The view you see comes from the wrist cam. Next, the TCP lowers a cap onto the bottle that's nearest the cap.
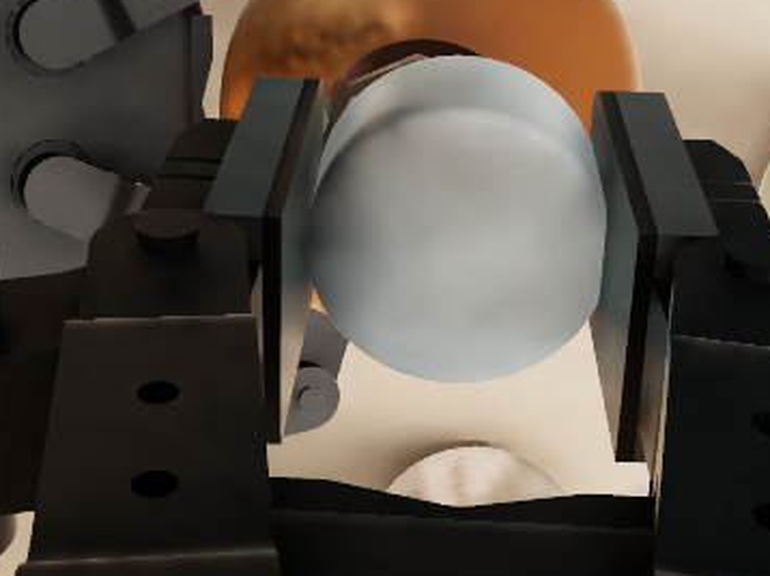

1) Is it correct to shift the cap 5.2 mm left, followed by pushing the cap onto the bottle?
No. Tilt the cap's back end 16° up in the image, pivoting on its leading end. Then make that move, and push it straight on.
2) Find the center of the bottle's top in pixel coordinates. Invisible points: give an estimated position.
(414, 161)
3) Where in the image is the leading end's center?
(458, 184)
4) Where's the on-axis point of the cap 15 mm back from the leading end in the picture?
(458, 245)
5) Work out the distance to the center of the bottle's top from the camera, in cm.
17.9 cm
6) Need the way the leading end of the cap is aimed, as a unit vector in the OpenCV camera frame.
[0.05, -0.38, 0.92]
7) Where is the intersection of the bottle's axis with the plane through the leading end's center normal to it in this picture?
(409, 181)
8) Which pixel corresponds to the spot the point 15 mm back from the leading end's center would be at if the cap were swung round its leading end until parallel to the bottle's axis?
(457, 204)
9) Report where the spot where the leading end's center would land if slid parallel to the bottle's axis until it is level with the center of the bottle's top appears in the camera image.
(458, 163)
